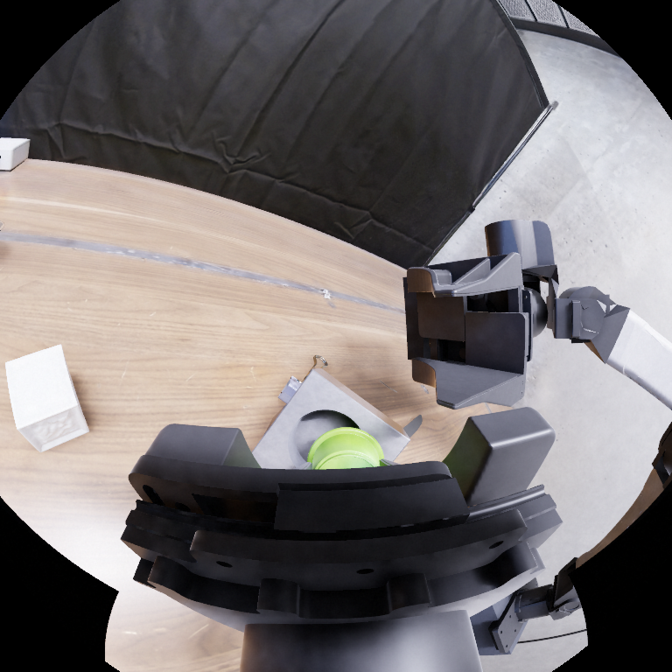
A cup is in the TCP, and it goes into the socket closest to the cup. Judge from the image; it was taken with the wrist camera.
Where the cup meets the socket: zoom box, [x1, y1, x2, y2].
[250, 380, 440, 570]
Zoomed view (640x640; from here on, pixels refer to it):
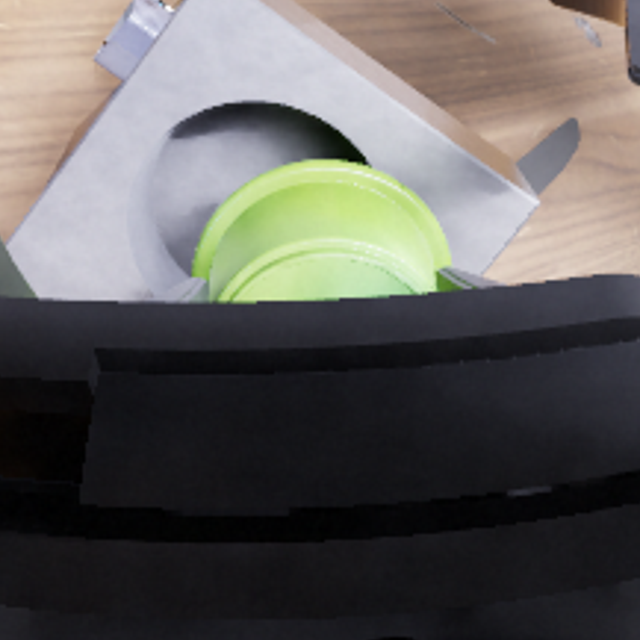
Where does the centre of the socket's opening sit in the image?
x=255, y=229
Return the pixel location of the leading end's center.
x=322, y=281
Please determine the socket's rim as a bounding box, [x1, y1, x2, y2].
[127, 101, 388, 347]
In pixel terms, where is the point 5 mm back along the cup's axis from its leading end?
x=323, y=290
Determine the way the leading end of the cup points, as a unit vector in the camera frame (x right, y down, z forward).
[0.00, 0.10, 1.00]
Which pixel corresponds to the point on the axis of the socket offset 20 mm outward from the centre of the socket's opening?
x=241, y=261
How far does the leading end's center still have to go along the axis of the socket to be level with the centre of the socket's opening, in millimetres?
3.0 mm
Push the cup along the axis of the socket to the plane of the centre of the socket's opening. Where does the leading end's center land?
x=323, y=276
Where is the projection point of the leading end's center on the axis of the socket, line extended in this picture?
x=253, y=233
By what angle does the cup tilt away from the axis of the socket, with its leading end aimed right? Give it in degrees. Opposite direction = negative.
-5.1
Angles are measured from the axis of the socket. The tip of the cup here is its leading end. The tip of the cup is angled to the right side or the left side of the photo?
It is angled to the left side.
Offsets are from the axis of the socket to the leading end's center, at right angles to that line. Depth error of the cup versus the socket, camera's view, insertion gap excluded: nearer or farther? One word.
farther
